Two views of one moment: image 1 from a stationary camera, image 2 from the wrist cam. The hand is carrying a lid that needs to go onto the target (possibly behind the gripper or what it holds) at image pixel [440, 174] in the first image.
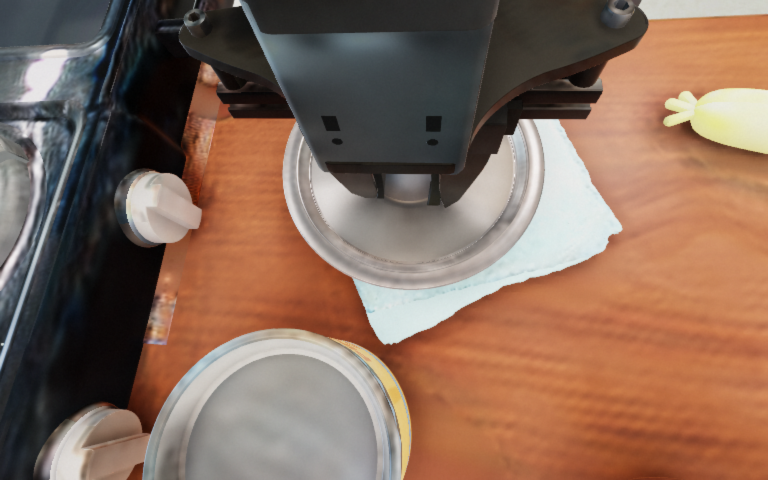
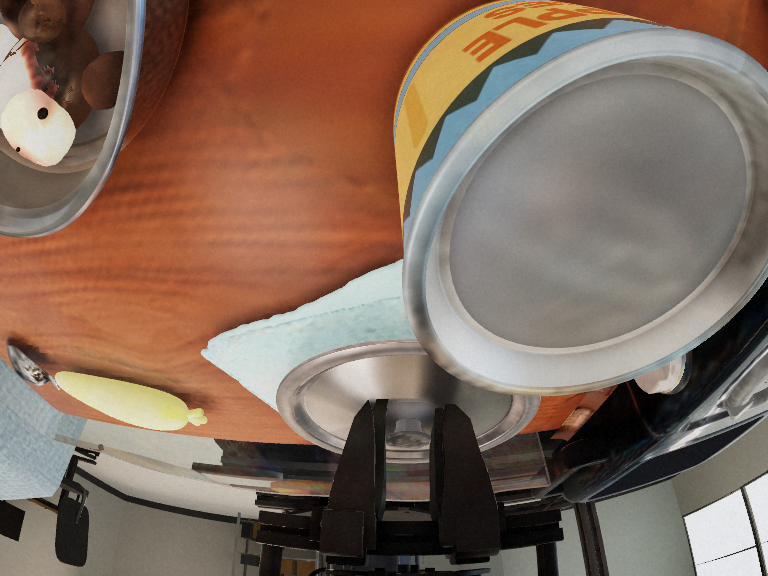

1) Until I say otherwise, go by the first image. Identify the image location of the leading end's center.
(410, 164)

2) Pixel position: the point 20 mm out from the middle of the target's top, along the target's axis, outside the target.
(439, 150)

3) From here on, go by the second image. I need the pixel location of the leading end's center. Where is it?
(408, 412)

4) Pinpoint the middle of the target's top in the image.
(377, 388)

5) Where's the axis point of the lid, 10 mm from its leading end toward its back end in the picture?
(408, 436)

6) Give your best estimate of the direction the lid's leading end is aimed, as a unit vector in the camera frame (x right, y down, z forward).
[0.03, -0.70, 0.72]

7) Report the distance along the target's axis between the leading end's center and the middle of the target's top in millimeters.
13 mm

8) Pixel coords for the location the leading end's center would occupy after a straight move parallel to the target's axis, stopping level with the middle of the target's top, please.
(406, 384)

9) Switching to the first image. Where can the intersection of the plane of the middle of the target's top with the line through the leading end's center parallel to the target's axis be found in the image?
(412, 178)

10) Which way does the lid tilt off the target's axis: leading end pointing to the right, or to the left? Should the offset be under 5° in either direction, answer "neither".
neither

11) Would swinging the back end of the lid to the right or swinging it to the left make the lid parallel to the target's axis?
left

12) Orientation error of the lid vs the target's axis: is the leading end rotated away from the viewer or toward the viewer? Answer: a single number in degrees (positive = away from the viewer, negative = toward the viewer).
+1.1
